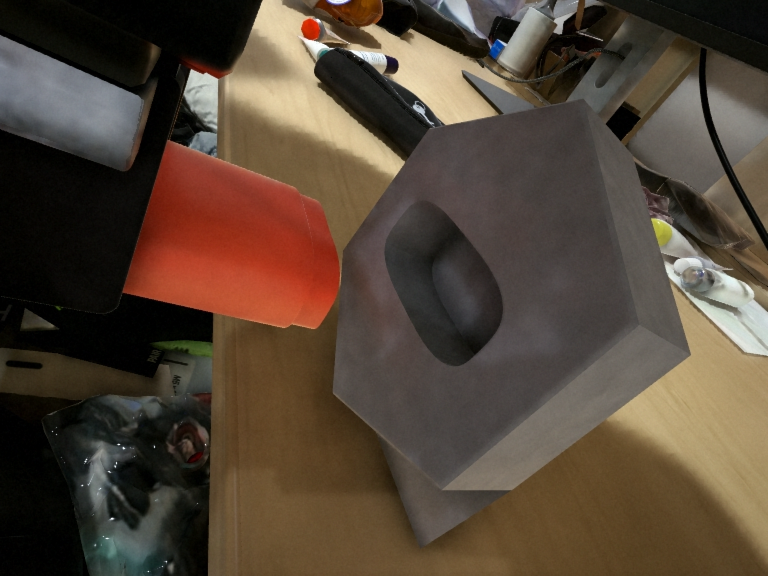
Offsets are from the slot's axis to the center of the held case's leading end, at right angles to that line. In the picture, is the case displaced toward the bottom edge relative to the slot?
Yes
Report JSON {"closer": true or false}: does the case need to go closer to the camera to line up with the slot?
{"closer": true}
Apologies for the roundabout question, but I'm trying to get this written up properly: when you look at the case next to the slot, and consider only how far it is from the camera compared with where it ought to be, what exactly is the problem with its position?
It's too far from the camera
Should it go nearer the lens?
Yes
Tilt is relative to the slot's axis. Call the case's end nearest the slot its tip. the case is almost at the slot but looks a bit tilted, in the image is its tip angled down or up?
its tip is angled up.
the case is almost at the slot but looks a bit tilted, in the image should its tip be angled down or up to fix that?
its tip should be angled down.
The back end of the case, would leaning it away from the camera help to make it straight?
No
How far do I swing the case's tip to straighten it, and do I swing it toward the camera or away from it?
5°, away from the camera
